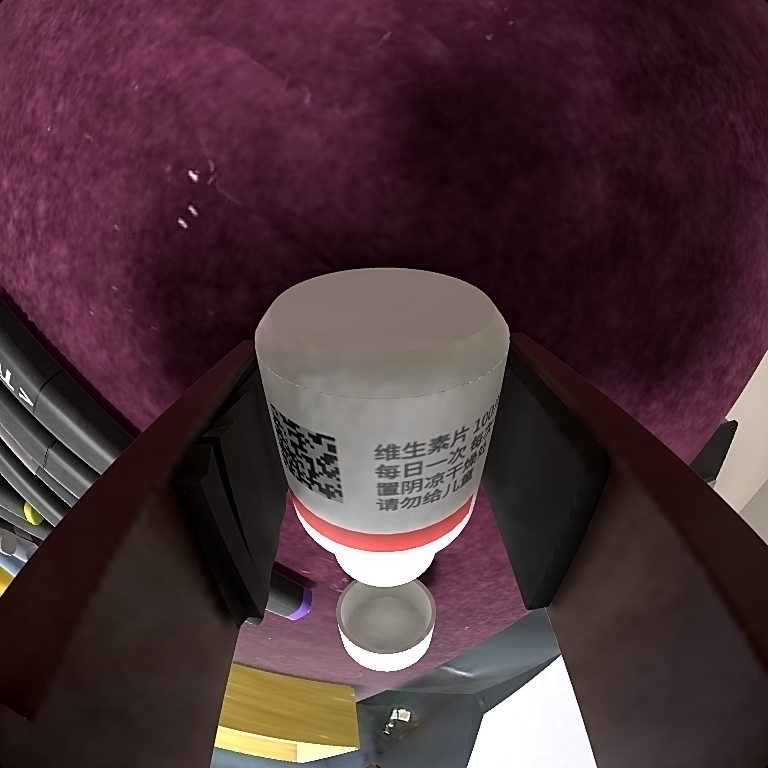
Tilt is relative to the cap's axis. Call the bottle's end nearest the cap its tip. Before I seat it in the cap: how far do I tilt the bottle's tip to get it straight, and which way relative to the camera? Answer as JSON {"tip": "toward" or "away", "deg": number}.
{"tip": "toward", "deg": 5.7}
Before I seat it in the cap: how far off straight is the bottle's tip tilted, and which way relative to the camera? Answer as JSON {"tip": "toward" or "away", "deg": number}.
{"tip": "away", "deg": 5.7}
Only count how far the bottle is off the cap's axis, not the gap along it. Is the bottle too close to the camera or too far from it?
Too far
